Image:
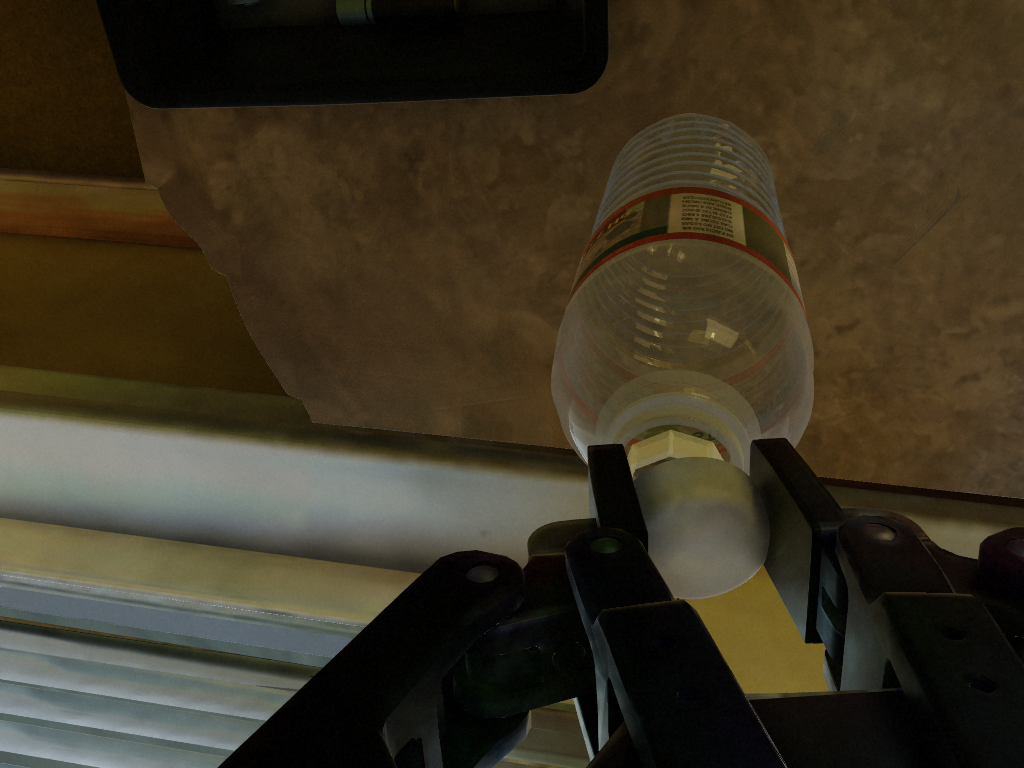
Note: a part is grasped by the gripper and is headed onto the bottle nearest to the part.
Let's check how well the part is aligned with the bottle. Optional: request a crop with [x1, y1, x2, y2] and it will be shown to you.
[570, 330, 830, 590]
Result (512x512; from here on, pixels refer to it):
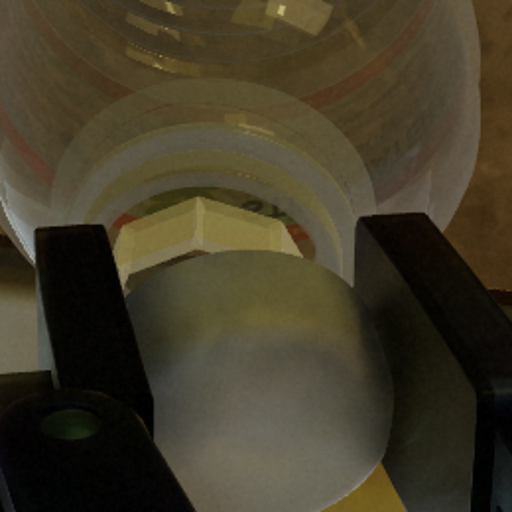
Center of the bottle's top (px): [205, 328]
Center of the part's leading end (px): [233, 359]
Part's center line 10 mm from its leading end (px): [250, 429]
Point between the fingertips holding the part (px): [225, 310]
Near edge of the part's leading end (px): [238, 247]
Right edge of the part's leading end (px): [376, 351]
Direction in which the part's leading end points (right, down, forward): [0.00, -0.54, 0.84]
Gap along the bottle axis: 0.0055 m
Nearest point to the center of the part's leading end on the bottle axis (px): [203, 362]
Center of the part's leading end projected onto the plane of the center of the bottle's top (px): [233, 325]
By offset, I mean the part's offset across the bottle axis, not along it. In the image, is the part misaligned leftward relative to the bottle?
No
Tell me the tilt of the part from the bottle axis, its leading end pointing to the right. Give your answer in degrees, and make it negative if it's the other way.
-10
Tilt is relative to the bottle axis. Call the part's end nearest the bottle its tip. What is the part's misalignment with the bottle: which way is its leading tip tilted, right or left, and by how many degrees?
Left, 10 degrees
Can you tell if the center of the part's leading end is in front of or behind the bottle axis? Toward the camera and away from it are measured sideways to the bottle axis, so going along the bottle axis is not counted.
In front
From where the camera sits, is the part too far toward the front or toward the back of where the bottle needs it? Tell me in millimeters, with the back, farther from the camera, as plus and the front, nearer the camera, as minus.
-0.6 mm
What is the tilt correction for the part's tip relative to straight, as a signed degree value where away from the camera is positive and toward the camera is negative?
+2°
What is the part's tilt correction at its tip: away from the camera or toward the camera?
The tip needs 2° away from the camera.
